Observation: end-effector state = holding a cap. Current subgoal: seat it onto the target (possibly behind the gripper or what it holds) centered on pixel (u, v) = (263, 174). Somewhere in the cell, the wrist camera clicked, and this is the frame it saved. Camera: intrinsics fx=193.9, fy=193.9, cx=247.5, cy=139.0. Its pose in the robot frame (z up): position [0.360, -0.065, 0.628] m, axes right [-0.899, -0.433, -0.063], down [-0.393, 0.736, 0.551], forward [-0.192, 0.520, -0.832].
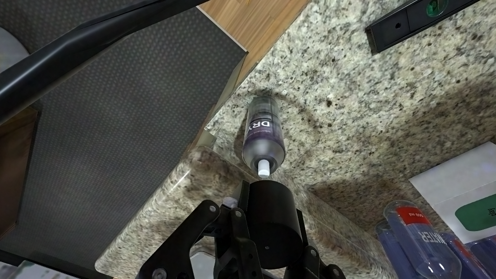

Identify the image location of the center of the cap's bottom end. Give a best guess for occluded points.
(266, 202)
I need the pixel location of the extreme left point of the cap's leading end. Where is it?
(239, 201)
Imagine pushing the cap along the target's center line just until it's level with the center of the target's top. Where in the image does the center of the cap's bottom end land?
(266, 181)
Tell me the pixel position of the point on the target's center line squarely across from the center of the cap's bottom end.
(264, 195)
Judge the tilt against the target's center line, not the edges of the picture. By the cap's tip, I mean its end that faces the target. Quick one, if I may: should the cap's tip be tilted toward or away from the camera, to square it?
Toward
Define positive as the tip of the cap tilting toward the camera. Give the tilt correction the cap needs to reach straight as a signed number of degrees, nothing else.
9
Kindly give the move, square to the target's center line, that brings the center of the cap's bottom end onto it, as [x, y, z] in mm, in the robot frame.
[6.6, -7.4, 0.0]
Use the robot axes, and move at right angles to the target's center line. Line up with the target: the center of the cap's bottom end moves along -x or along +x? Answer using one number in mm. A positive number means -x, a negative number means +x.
-6.6
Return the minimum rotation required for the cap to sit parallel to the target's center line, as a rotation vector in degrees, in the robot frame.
[-8, -4, 0]
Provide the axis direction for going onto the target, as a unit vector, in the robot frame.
[0.00, 0.00, -1.00]
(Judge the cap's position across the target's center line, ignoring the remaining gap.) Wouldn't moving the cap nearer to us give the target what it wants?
Yes
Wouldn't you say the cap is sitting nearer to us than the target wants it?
No
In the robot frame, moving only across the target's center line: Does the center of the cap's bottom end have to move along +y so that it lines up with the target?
No
